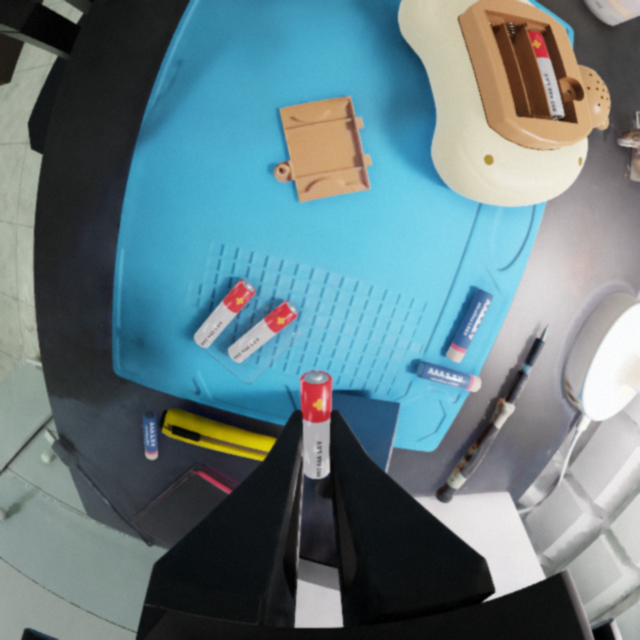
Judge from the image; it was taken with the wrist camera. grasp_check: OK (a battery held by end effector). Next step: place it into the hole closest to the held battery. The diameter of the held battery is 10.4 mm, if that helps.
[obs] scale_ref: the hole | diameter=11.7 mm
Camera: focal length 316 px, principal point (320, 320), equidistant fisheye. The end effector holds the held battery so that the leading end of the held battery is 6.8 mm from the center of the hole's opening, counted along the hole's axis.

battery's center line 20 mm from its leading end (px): (316, 432)
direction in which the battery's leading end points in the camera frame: [0.00, 0.95, 0.33]

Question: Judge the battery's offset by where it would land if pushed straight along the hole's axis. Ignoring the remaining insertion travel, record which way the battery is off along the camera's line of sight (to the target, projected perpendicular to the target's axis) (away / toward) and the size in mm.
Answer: Away, 3.6 mm

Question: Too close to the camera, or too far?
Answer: Too far.
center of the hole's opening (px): (330, 487)
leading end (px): (316, 470)
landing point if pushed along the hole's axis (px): (316, 481)
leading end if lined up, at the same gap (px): (330, 477)
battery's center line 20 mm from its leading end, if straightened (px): (315, 433)

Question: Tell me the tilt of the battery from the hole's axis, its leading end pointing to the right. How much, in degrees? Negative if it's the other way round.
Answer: -1
